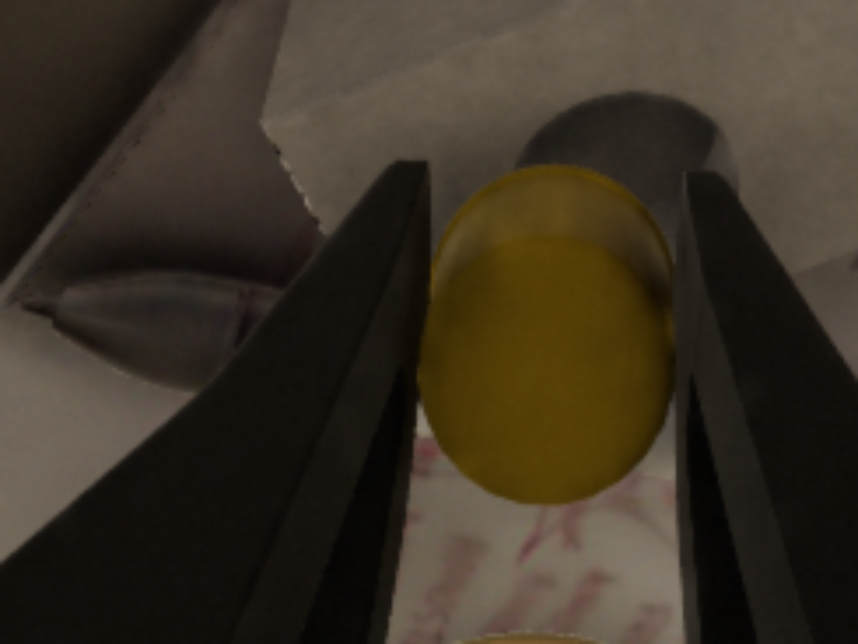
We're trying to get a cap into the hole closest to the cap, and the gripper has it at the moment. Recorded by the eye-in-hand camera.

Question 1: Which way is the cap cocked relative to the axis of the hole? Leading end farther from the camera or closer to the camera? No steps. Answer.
Farther
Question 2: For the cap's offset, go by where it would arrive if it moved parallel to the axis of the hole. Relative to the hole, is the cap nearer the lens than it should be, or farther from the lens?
Nearer
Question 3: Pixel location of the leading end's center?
(552,291)
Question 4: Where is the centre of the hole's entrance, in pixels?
(625,193)
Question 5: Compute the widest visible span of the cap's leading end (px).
259
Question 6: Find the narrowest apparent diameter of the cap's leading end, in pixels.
246
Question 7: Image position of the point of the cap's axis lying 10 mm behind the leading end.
(550,330)
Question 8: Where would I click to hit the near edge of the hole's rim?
(612,93)
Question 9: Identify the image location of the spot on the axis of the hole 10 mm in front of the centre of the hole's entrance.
(638,263)
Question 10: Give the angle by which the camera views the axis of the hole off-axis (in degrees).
38
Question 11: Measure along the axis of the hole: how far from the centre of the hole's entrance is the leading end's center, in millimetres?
13.6 mm
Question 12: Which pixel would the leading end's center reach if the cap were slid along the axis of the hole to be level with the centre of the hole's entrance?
(543,191)
